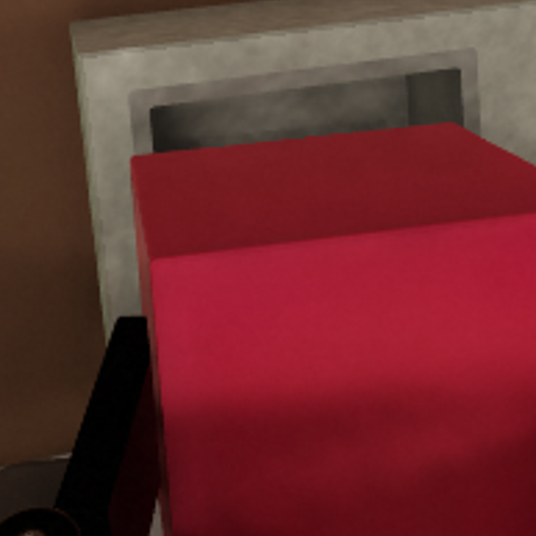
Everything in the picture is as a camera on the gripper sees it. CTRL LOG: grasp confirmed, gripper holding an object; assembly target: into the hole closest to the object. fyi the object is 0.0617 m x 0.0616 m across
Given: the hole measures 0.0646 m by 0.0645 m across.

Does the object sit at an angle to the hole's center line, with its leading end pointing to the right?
Yes

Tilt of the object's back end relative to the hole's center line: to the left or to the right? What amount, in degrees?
Left, 3°

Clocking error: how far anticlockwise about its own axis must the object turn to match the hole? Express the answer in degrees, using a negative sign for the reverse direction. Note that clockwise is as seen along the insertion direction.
+1

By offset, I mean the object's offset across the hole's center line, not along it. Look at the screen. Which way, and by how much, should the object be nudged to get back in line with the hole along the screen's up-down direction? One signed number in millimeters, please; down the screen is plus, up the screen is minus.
-4.8 mm

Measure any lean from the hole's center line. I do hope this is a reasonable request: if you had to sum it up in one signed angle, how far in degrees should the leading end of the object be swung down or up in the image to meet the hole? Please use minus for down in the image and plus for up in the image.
+3°

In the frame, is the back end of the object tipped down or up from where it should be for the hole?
up

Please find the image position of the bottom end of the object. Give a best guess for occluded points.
(306, 298)

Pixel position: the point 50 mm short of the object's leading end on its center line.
(378, 418)

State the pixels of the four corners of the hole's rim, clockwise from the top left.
(148, 107), (460, 66), (476, 359), (180, 416)

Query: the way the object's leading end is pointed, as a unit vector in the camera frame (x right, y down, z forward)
[-0.18, -0.09, 0.98]

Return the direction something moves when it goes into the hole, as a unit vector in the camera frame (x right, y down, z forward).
[-0.23, -0.14, 0.96]

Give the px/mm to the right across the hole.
4.7

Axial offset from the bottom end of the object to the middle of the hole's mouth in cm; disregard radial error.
1.72 cm

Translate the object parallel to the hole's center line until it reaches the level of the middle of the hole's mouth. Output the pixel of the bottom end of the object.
(285, 265)

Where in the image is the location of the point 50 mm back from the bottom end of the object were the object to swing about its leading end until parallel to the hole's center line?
(394, 433)
